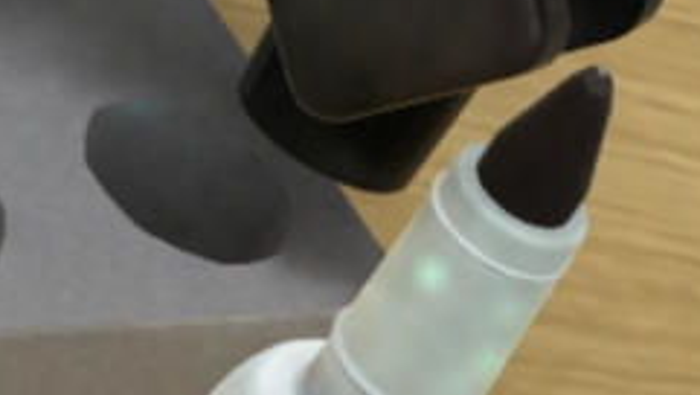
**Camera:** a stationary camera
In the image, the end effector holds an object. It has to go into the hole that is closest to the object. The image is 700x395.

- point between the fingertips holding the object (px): (495, 68)
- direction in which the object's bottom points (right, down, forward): [-0.48, 0.81, 0.35]
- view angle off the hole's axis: 57°
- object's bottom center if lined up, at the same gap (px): (241, 96)
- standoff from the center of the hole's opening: 9.5 mm
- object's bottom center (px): (322, 134)
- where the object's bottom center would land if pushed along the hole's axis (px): (268, 217)
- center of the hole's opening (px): (189, 180)

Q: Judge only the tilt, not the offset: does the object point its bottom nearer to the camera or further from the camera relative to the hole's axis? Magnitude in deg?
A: 10° nearer

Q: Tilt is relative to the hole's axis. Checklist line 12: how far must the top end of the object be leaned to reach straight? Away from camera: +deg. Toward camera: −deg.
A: -10°
